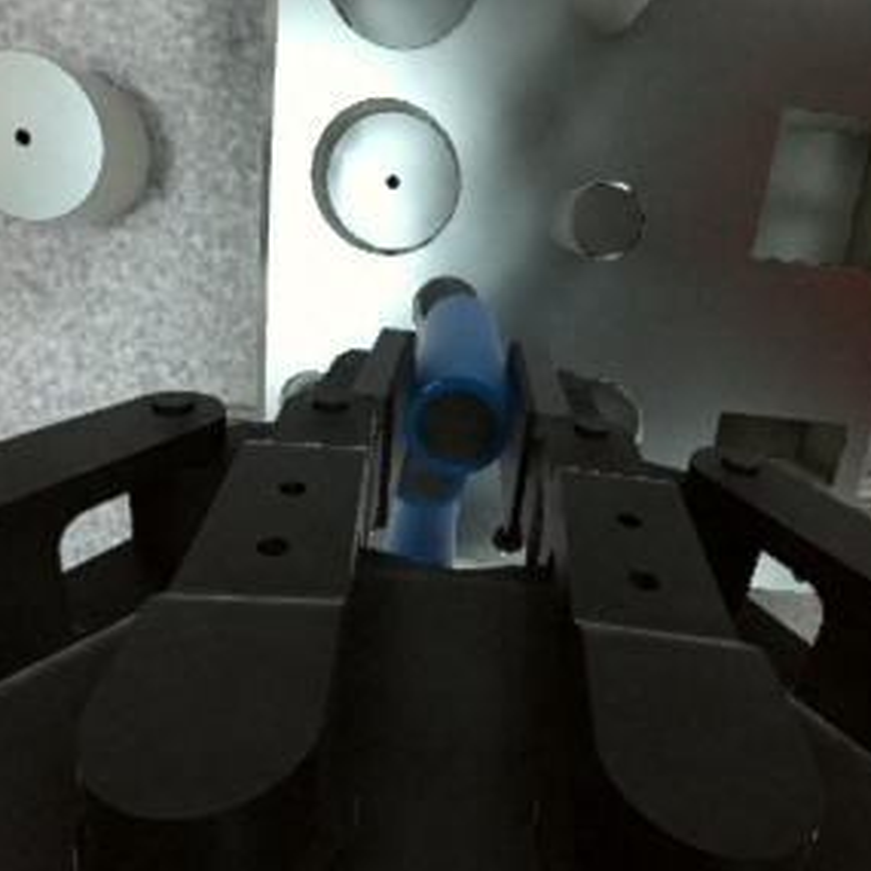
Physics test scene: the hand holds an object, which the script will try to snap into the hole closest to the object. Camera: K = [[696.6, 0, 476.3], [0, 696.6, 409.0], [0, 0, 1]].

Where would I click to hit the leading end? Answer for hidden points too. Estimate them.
(461, 329)

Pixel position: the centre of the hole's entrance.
(446, 311)

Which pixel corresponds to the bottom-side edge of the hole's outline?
(447, 344)

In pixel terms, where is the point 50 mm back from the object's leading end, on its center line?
(458, 399)

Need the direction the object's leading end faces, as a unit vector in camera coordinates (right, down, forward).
[-0.01, -0.36, 0.93]

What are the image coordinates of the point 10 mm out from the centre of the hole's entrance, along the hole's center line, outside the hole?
(445, 316)

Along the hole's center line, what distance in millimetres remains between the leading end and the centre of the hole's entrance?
Hard to tell from nearly end-on: probably 3 to 23 mm. A side view would help.

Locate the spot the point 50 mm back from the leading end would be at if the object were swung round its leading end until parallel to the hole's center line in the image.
(455, 372)

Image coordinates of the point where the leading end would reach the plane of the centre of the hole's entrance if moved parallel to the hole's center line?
(462, 318)

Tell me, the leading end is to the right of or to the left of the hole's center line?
Right

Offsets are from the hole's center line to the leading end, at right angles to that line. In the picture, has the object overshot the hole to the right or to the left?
It has overshot to the right.

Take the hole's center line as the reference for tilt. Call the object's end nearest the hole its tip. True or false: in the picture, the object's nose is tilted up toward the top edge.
True

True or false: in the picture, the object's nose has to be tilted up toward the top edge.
False

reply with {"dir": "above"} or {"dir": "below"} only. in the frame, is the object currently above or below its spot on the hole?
{"dir": "below"}

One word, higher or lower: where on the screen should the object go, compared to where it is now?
higher

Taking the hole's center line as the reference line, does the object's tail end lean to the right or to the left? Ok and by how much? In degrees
Right, 1 deg
